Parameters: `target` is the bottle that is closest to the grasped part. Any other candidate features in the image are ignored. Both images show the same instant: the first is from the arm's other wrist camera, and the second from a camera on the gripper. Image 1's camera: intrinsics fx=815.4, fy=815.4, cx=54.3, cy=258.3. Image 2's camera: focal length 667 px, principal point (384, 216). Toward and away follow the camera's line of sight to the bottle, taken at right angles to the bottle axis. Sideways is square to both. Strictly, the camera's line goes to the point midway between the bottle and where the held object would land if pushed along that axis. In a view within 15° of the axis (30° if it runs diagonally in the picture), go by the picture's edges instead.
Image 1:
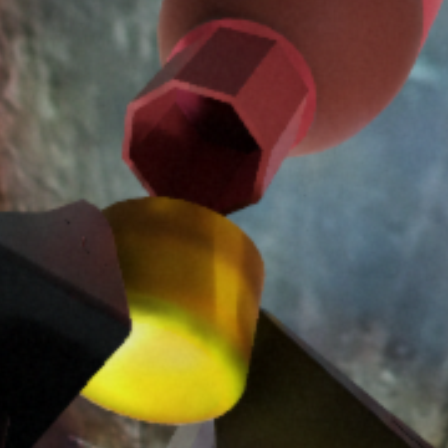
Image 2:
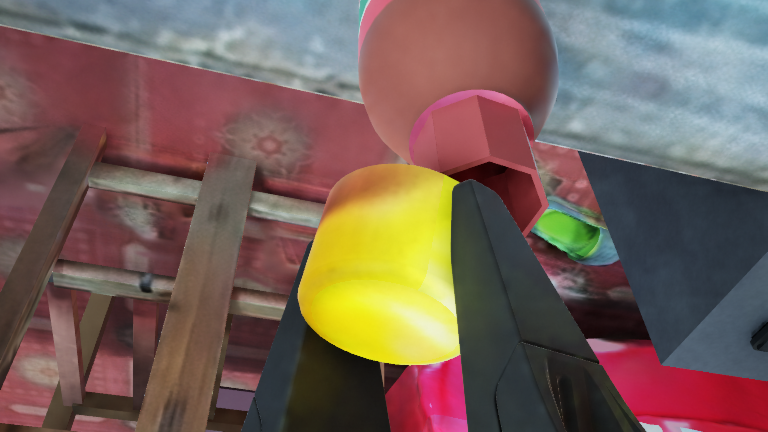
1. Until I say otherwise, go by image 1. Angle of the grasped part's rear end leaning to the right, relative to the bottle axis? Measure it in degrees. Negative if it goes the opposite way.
+14

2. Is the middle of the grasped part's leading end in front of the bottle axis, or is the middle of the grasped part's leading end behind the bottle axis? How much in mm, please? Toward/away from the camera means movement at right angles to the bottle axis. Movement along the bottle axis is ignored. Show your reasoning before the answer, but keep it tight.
Image 1: leading end at (172, 256), bottle at (192, 154)
Image 2: leading end at (408, 215), bottle at (484, 207)
Let g be the gap along the axis, d the offset away from image 1's camera, and s the offset to the right in image 1
s ≈ 7.7 mm
In image 1 it looks 17.1 mm out along the axis: 0.6 g + 0.8 d - 0.03 s = 17.1
In image 2 it looks -1.5 mm out along the axis: 0.68 g - 0.6 d + 0.41 s = -1.5
Solving: g = 7.4 mm, d = 16.1 mm
So: Behind, 16.1 mm

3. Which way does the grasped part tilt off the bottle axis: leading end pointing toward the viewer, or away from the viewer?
Toward
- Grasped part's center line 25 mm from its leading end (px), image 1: (141, 366)
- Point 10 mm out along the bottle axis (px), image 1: (170, 183)
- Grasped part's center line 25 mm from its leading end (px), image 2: (386, 317)
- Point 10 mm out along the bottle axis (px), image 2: (490, 239)
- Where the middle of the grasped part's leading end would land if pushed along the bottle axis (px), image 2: (406, 191)
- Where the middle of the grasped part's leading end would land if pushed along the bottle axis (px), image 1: (187, 234)
